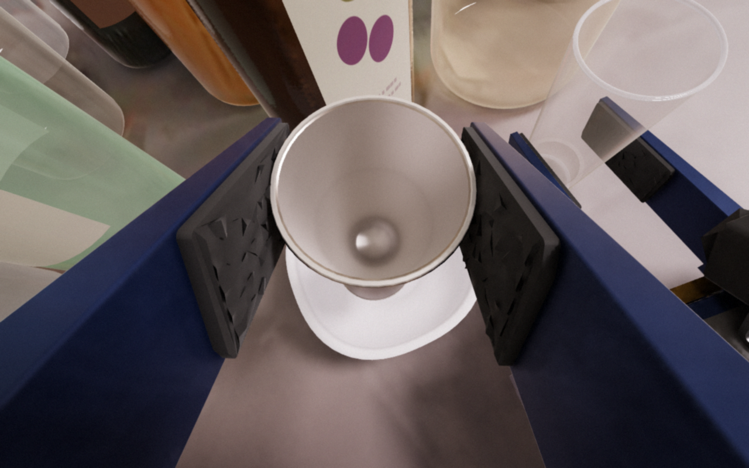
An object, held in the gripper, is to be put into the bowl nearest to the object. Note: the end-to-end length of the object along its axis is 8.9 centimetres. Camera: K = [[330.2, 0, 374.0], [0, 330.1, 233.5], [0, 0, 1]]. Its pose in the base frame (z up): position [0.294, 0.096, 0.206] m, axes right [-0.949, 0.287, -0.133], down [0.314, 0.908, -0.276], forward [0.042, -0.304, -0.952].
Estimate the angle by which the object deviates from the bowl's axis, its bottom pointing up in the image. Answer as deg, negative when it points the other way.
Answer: 1
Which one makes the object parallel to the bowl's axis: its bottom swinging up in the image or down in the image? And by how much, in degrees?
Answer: down, 1 deg
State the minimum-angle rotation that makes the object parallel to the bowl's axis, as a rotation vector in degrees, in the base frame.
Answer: [4, 7, 0]
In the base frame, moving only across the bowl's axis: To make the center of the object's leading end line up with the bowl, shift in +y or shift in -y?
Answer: -y
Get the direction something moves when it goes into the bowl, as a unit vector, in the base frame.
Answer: [0.00, 0.00, -1.00]
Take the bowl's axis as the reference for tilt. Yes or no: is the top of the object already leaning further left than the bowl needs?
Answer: no
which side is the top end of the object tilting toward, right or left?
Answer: right
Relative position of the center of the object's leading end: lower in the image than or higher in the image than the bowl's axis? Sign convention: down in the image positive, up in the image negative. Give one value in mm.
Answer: 8.6
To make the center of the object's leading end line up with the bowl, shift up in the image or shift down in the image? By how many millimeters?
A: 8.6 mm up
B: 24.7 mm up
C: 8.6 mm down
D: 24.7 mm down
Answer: A
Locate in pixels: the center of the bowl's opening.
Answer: [379, 253]
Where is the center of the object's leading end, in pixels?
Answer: [374, 262]
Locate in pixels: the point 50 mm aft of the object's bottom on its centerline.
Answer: [375, 235]
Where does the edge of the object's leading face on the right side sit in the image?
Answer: [412, 262]
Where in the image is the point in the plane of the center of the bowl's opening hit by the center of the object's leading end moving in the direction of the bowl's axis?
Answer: [379, 270]
